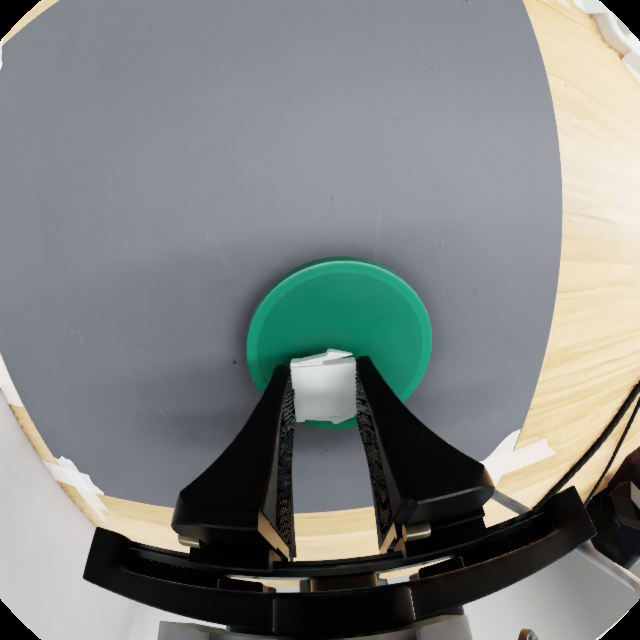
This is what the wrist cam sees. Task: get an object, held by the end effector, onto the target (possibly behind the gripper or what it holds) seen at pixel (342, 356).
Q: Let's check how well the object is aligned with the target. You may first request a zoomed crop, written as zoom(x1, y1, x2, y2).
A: zoom(210, 130, 540, 460)
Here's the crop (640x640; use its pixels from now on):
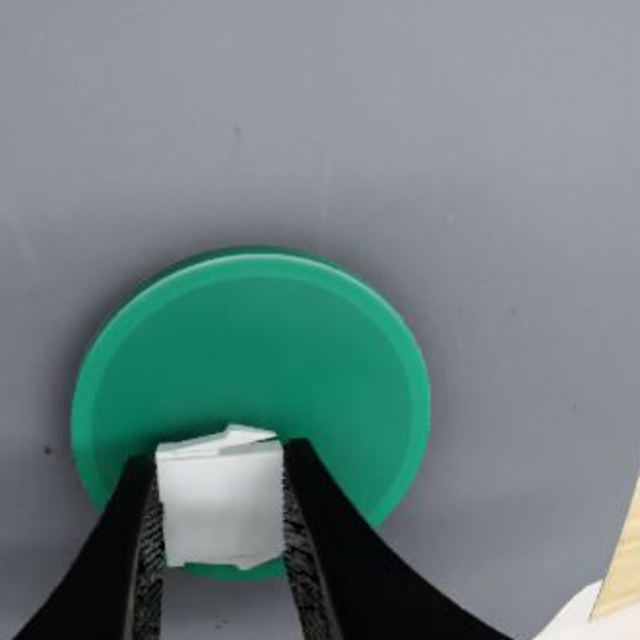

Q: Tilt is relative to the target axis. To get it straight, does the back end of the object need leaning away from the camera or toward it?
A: Away from the camera

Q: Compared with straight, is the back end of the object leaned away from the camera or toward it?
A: Toward the camera

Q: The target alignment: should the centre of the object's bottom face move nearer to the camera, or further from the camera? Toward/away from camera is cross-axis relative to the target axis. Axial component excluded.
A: Nearer

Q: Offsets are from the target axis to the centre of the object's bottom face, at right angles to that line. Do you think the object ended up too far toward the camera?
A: No
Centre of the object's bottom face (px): (223, 493)
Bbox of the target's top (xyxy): [68, 251, 431, 580]
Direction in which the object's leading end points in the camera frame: [-0.02, -0.10, 0.99]
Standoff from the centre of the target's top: 10.9 mm
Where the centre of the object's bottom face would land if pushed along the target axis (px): (220, 468)
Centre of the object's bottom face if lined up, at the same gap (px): (262, 463)
